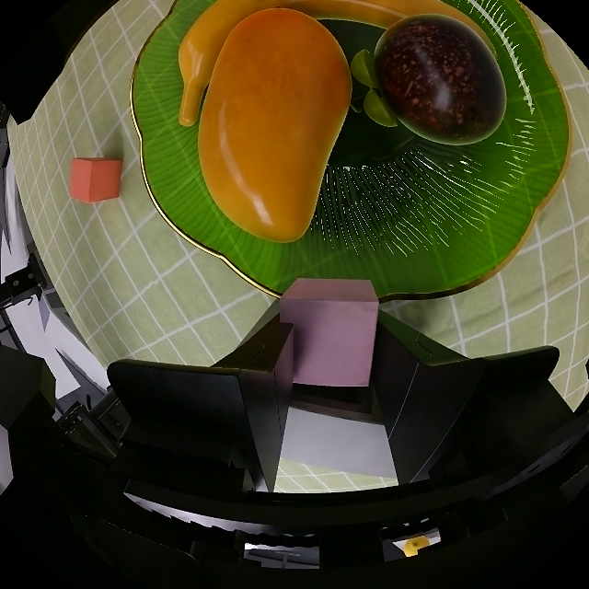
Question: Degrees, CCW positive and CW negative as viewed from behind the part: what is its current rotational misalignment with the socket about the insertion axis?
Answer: 3°

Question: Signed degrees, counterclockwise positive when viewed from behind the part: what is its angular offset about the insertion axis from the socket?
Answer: +3

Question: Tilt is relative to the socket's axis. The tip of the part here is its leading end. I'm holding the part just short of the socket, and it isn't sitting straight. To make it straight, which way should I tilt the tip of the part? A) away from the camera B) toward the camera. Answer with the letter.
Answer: A

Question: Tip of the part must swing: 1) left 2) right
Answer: 1

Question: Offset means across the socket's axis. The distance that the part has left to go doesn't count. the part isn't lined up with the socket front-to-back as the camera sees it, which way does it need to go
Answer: back, away from the camera
